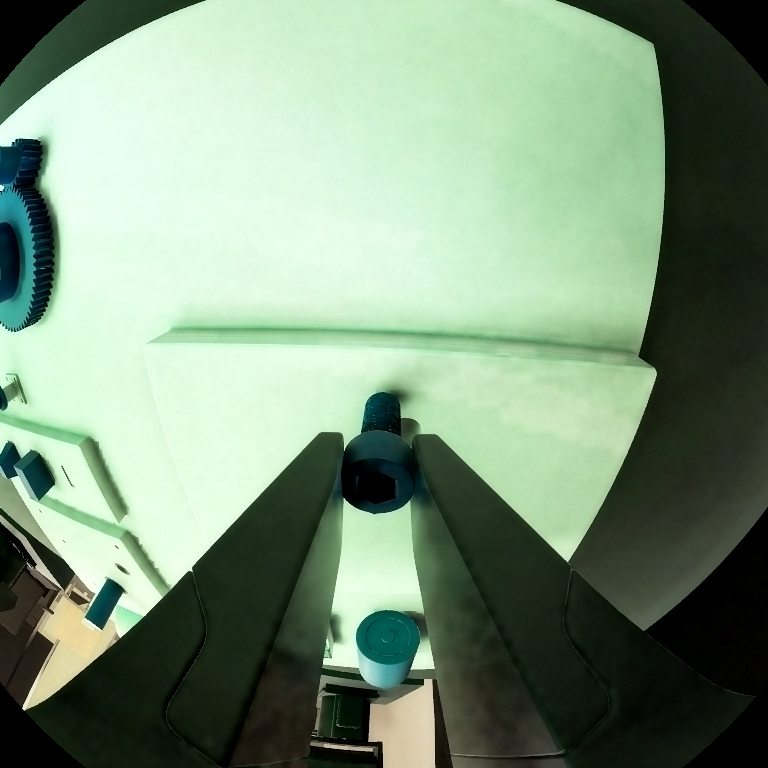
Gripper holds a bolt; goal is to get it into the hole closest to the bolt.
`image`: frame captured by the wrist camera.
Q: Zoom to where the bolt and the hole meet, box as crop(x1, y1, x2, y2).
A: crop(270, 310, 450, 490)
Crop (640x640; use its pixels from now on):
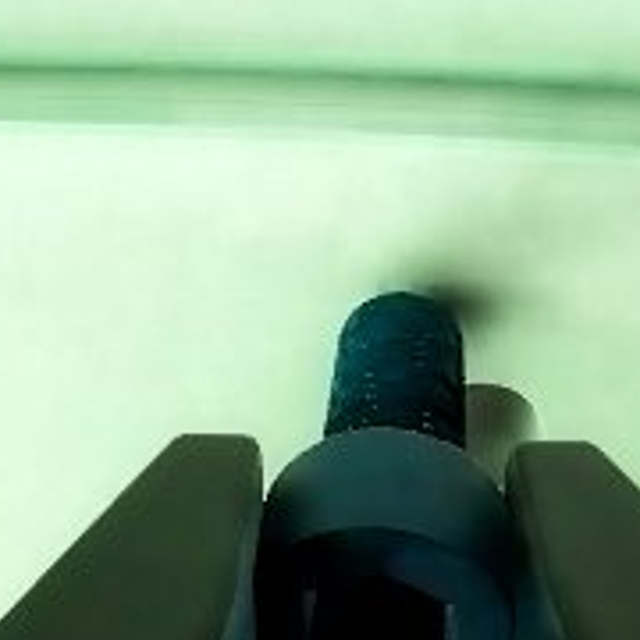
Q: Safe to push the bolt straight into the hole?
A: No. Shift the bolt 5.5 mm right and 9.6 mm away from the camera. Then push it straight in.
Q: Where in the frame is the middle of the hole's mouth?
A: [480, 438]
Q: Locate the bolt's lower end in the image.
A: [401, 342]
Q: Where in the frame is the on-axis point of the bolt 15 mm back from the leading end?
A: [389, 474]
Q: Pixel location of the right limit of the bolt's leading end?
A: [464, 343]
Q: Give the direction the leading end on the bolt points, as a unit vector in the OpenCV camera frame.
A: [0.04, -0.43, 0.90]
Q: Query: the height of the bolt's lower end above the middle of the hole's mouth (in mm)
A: 3.0
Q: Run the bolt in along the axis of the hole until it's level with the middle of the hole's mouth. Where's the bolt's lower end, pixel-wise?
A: [402, 321]
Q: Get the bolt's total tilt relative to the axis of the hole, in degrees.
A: 1
